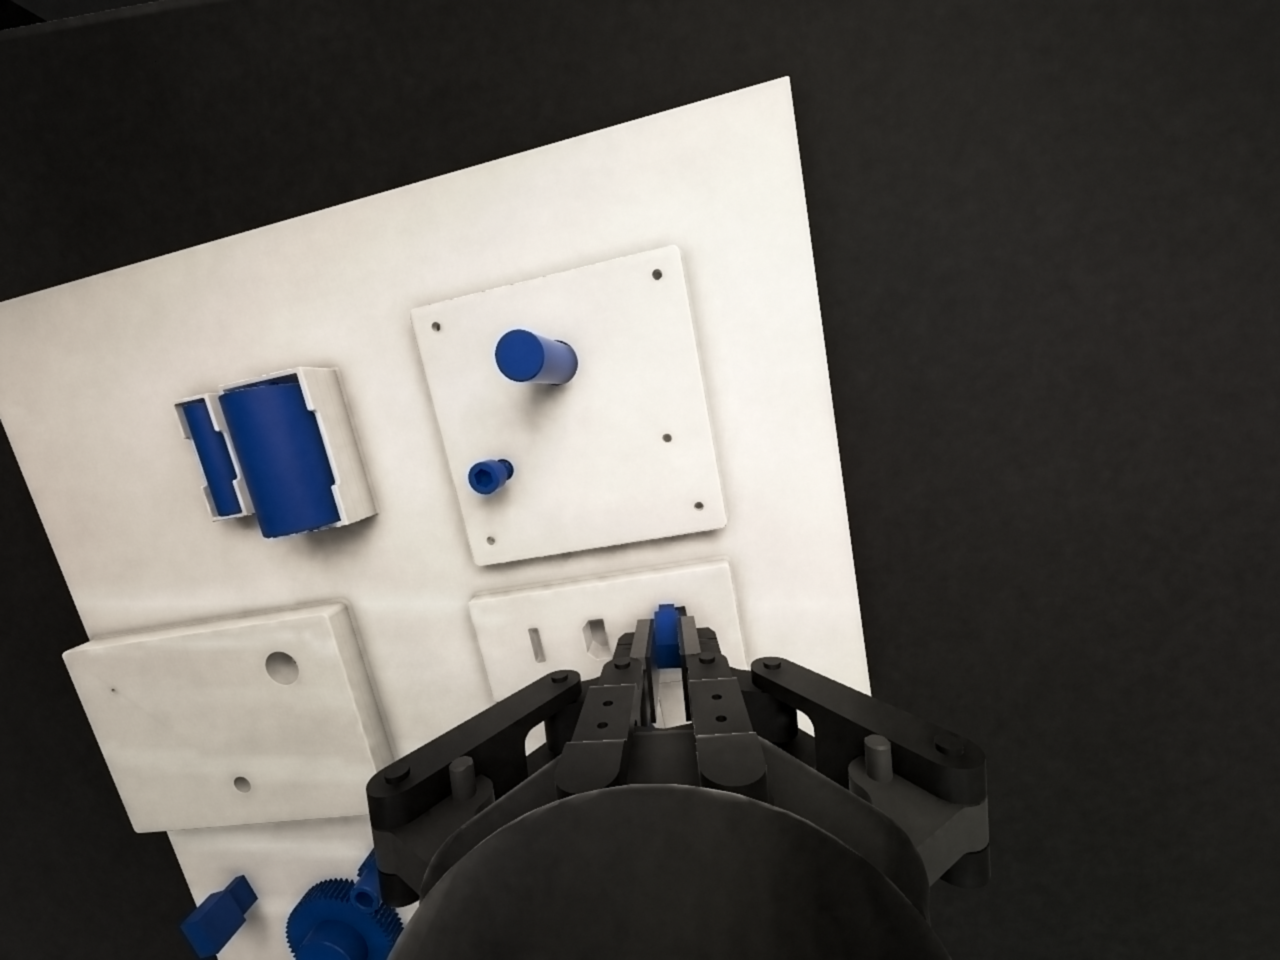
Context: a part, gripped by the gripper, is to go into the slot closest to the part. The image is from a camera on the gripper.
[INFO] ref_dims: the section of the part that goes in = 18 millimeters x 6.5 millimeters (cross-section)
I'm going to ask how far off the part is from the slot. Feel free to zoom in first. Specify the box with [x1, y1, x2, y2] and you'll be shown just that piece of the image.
[590, 550, 710, 670]
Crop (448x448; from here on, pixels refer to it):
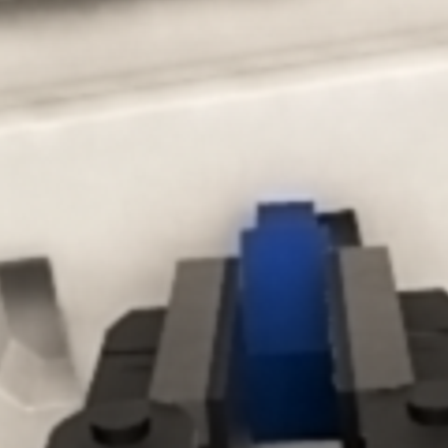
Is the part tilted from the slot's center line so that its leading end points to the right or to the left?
Left
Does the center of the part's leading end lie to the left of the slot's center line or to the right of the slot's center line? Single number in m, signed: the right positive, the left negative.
-0.0054
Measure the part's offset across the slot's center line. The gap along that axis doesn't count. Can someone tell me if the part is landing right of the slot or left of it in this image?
It's landing left of it.
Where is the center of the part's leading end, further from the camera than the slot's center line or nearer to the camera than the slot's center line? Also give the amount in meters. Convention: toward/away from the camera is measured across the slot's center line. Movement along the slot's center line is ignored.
Nearer, 0.0022 m
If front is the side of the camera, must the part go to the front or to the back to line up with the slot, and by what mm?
To the back, 2.2 mm.
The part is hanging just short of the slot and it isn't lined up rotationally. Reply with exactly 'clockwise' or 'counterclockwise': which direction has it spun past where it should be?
clockwise
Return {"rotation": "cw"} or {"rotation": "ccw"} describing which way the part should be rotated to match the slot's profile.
{"rotation": "ccw"}
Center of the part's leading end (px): [290, 277]
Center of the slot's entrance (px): [337, 293]
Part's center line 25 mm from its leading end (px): [292, 392]
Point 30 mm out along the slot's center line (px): [327, 441]
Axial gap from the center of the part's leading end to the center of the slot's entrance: 0.0020 m
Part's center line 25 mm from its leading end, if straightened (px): [275, 396]
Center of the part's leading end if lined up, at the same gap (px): [336, 302]
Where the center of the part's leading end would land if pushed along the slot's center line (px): [291, 269]
